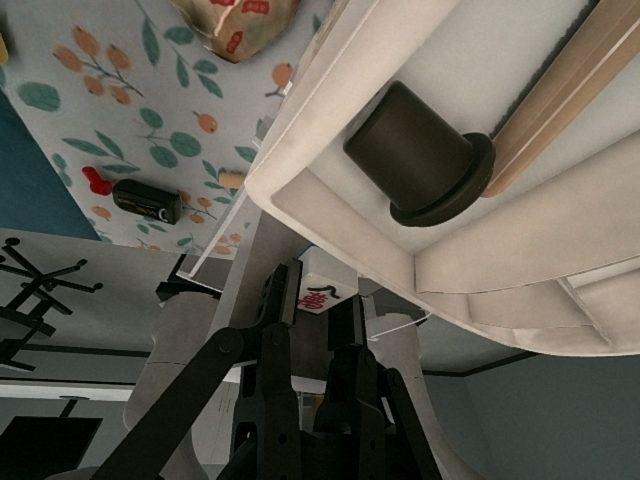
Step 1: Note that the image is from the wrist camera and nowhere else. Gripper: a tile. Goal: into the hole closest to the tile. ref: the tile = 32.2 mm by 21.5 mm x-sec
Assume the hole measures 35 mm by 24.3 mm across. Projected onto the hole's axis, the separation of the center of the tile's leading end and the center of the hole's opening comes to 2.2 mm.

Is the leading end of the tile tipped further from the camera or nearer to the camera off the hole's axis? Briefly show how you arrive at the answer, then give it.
If it were straight, the tile would be seen about 42° from end-on
It's seen about 35° from end-on
Its back end leans 42 - 35 = 7° nearer to the camera, so its leading end points further from the camera
Answer: further
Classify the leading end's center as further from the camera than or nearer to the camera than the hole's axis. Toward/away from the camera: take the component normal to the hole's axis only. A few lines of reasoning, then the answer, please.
Leading end at [299, 293], hole at [298, 293]
Gap along the axis ≈ 2.2 mm
Pushed straight in, it lands at [297, 294]
Its miss has a component of 1.7 px nearer to the camera
Scale that way ≈ 1.11 px/mm
Offset = 1.7 / 1.11 = 1.5 mm
Answer: nearer
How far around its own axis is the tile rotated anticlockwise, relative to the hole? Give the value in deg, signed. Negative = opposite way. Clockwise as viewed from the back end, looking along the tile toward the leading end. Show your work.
Across its leading end, its midline runs from [277, 286] to [319, 299]
Matched to the hole, that would run from [277, 286] to [319, 299]
So it's rolled about 0°
Answer: 0
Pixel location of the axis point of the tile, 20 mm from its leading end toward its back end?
[314, 282]
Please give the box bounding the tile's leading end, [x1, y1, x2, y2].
[274, 272, 319, 314]
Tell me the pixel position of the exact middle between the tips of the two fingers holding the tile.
[317, 285]
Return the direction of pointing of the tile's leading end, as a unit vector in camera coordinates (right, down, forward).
[-0.54, 0.51, 0.67]
